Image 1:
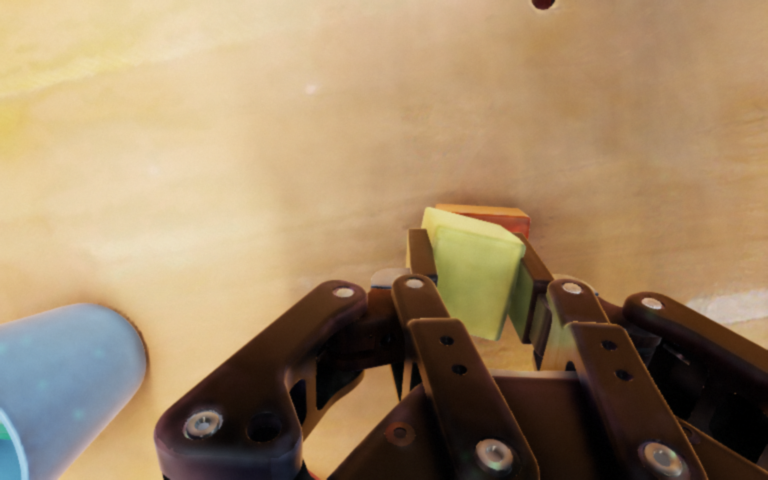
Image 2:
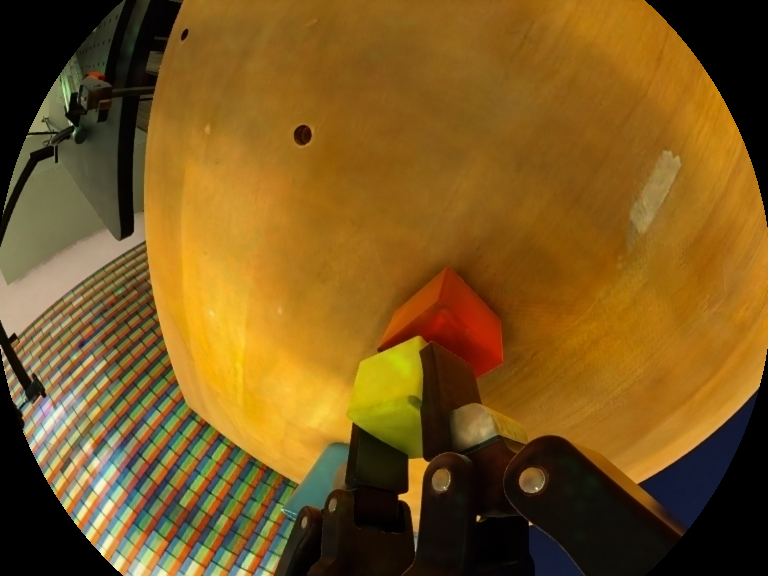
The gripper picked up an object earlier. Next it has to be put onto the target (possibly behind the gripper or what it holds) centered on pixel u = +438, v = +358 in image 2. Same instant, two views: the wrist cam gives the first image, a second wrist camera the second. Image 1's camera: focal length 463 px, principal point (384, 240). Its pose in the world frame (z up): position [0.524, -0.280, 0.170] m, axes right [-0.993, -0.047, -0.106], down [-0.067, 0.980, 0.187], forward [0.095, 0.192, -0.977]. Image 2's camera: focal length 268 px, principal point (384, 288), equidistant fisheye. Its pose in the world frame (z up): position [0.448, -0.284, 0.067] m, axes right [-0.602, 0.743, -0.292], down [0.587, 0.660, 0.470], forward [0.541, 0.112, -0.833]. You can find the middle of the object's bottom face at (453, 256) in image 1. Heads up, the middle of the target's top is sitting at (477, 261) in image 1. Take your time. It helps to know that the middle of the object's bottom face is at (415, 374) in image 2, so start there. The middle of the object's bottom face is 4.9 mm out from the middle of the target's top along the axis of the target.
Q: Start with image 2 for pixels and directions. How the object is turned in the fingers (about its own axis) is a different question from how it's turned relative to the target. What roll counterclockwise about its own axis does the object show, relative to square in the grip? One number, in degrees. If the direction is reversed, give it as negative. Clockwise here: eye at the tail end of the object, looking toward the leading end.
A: -8
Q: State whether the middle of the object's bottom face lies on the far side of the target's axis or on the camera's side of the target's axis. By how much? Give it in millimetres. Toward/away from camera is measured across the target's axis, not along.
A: Far side, 6.6 mm
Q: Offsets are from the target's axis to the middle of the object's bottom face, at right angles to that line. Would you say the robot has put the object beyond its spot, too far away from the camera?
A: Yes
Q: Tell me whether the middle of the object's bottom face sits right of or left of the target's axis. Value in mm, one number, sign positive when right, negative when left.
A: -7.2
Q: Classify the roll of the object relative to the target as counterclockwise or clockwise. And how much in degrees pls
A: Clockwise, 9°
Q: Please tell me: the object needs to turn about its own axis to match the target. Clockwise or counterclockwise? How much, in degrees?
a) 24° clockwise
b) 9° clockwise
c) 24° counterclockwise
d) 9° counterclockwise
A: d
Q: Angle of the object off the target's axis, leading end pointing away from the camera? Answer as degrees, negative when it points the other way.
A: -1
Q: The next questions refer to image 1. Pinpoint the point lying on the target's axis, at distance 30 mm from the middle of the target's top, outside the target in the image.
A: (486, 282)
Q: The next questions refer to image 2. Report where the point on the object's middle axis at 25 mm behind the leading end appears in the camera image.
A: (403, 429)
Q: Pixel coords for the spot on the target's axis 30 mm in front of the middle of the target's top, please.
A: (423, 423)
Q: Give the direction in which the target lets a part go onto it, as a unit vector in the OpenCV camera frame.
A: [0.29, -0.47, 0.83]
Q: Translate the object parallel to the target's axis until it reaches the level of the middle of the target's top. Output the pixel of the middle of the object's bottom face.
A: (417, 365)
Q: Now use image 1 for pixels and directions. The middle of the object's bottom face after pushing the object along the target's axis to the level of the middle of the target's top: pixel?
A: (453, 254)
